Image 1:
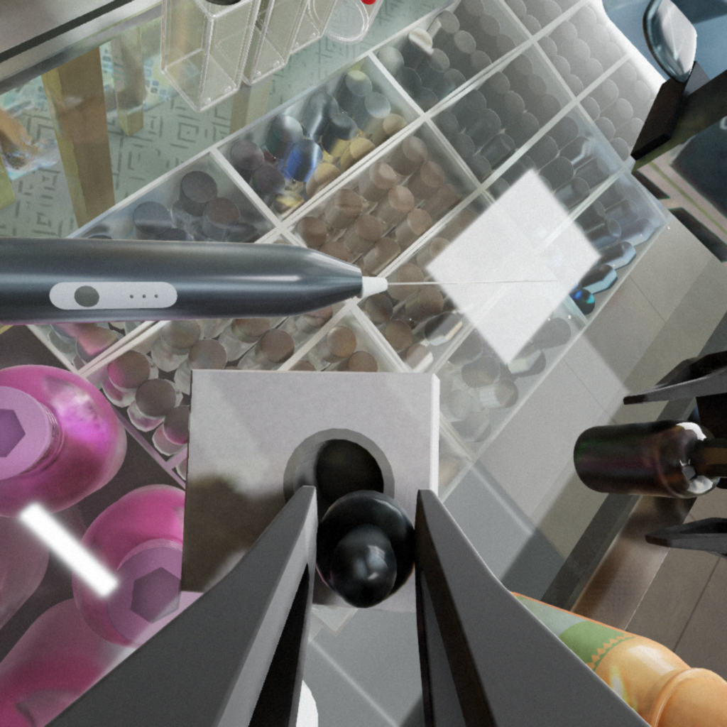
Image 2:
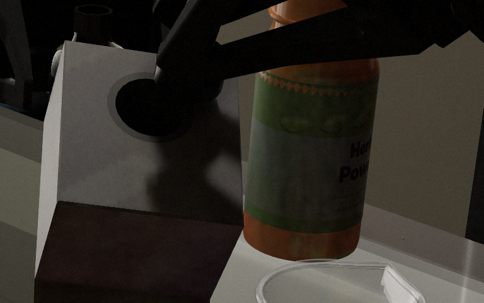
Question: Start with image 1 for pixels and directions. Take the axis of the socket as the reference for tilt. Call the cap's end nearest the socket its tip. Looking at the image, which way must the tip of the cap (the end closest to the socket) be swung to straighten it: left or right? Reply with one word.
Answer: right
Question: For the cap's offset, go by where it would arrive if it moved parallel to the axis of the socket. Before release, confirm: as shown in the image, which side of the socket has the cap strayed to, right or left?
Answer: Right
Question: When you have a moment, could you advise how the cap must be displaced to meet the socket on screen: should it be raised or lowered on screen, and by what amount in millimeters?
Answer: Raised, 10.9 mm
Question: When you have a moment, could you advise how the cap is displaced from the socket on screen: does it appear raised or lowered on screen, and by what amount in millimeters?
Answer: Lowered, 10.9 mm
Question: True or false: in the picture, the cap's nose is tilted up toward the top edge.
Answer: False
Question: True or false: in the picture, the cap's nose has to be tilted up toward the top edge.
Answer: True
